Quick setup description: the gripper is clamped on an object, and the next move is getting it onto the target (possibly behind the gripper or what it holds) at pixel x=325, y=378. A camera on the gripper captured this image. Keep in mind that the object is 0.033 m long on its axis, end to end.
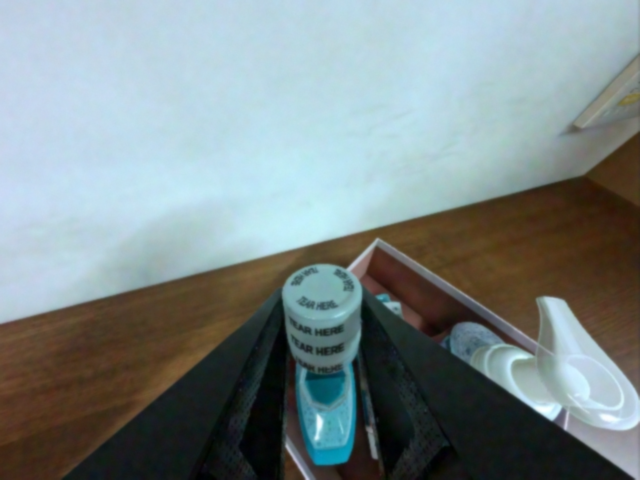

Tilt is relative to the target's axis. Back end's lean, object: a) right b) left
b
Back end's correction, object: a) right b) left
a
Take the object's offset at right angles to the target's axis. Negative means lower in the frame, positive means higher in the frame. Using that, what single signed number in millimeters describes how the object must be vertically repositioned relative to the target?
-15 mm
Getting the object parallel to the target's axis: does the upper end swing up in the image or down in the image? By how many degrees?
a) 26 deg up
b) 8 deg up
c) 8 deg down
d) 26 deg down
d
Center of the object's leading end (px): (324, 339)
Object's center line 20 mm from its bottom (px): (322, 308)
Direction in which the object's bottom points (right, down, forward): [0.04, 0.88, 0.47]
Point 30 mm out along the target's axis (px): (325, 377)
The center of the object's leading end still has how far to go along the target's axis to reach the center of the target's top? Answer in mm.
Unclear when looking along the axis: about 20 to 34 mm. A look from the side would help.
